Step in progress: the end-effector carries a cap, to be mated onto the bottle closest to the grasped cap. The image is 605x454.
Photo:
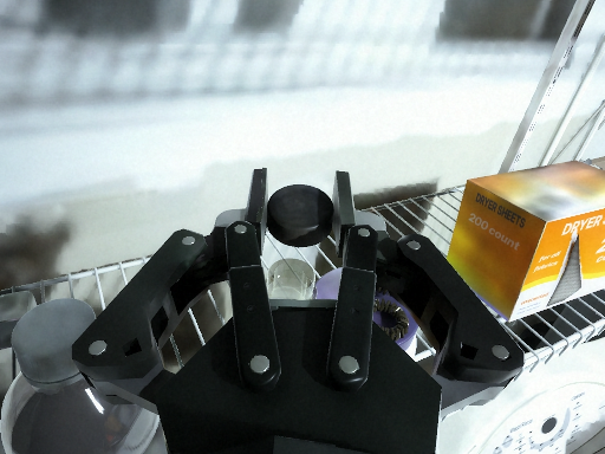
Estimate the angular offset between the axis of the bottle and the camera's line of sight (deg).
47°

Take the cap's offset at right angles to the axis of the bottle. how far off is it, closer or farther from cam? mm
closer, 2 mm

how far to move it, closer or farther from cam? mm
farther, 2 mm

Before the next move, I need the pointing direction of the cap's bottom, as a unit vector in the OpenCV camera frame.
[-0.04, 0.69, 0.72]

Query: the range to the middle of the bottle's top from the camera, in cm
21.4 cm

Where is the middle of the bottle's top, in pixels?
(292, 272)

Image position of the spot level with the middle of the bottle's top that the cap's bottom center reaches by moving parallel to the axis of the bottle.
(292, 275)

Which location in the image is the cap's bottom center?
(299, 223)

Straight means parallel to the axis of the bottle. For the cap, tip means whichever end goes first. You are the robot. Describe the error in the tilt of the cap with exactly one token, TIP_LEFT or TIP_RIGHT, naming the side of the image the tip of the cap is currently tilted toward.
TIP_RIGHT

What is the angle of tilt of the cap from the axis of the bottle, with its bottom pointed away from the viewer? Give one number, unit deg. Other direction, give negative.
10
